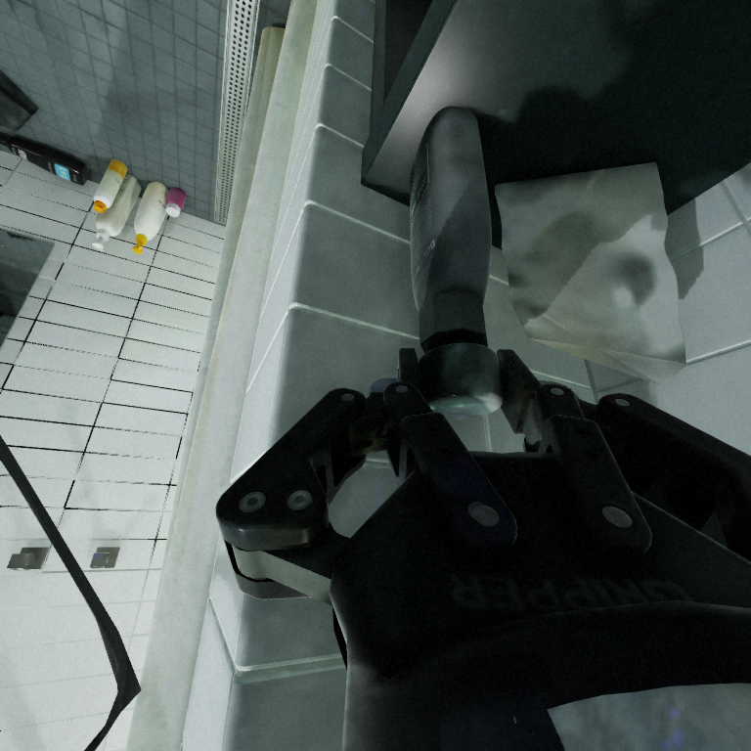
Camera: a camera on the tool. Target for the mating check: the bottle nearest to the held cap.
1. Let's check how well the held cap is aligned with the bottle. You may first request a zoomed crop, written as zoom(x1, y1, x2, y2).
zoom(380, 270, 520, 410)
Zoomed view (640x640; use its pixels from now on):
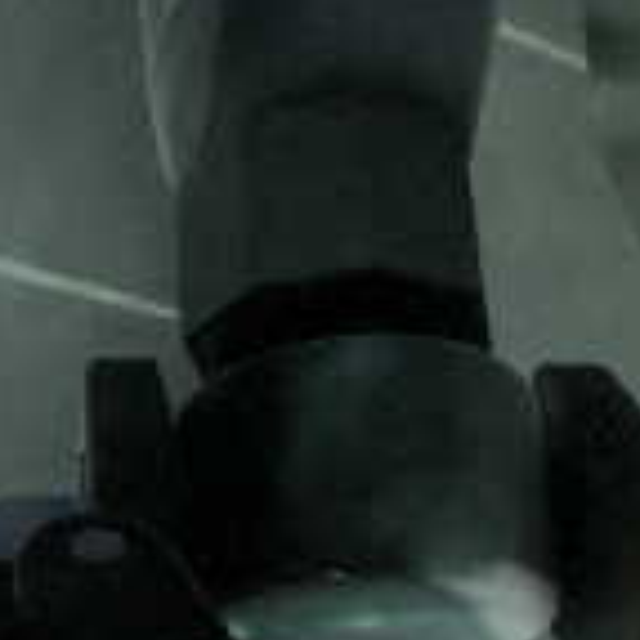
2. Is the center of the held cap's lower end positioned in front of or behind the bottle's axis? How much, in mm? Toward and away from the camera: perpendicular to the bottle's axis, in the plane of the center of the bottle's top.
behind, 1.5 mm
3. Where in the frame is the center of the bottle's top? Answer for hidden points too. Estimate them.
x=339, y=348
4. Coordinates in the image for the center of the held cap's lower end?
x=347, y=412
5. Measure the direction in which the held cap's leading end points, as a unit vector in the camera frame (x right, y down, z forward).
[0.02, -0.92, 0.39]
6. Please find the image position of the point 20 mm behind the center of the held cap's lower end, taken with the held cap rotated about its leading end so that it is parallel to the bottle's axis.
x=363, y=600
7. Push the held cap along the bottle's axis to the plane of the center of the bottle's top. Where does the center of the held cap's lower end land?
x=342, y=354
